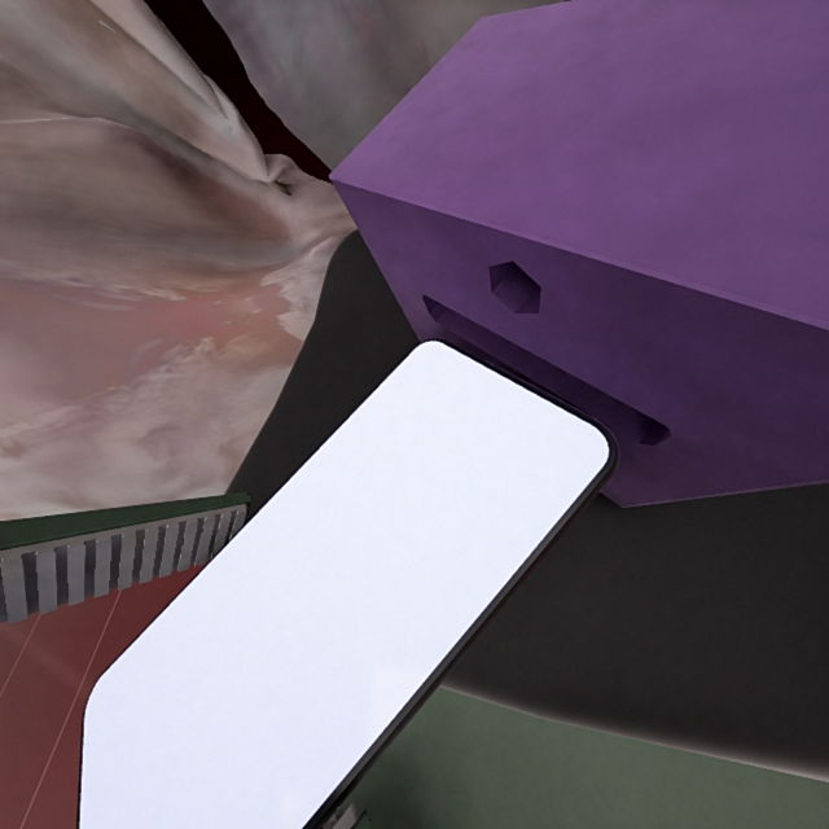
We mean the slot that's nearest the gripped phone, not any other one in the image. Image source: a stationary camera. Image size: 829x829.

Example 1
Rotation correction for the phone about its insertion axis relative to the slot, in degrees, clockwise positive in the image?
+5

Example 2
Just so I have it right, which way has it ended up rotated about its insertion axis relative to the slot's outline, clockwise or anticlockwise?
Anticlockwise

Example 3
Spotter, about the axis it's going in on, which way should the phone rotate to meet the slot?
Clockwise

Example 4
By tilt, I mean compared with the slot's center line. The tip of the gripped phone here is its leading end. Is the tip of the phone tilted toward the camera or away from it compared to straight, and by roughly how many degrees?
Away from the camera, 3°

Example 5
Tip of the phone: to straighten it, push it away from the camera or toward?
Toward

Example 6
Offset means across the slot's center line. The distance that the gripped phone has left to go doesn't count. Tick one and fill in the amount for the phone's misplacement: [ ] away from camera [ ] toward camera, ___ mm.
Away from camera, 6.7 mm

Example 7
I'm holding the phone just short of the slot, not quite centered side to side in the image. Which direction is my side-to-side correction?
Leftward.

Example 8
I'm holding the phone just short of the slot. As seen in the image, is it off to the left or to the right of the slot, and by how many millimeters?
To the right, 2.8 mm

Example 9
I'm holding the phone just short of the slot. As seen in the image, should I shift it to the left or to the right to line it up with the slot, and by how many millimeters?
To the left, 2.8 mm
